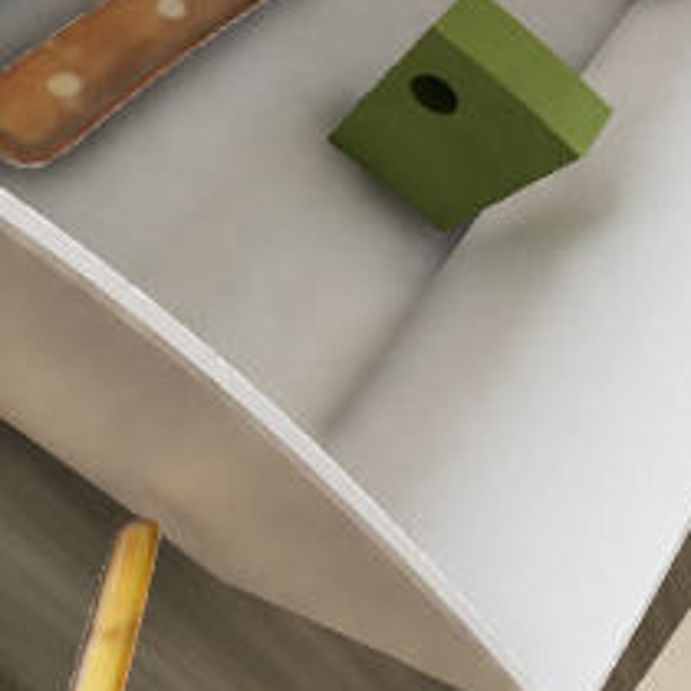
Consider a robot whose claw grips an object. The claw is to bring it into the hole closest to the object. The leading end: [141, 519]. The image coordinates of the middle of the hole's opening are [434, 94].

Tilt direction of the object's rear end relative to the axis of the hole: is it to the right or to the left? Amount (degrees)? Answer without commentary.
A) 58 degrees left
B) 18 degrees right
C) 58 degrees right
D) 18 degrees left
B
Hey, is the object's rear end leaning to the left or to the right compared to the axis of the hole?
right
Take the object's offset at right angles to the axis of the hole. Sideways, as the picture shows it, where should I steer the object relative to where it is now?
Further left
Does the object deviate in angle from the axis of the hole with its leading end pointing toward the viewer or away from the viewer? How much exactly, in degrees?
away, 8 degrees
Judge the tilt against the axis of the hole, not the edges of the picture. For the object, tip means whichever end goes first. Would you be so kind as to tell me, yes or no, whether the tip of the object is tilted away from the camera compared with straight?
Yes
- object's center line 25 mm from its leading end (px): [104, 660]
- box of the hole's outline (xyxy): [409, 74, 459, 114]
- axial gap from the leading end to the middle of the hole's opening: 112.7 mm
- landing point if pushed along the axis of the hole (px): [449, 105]
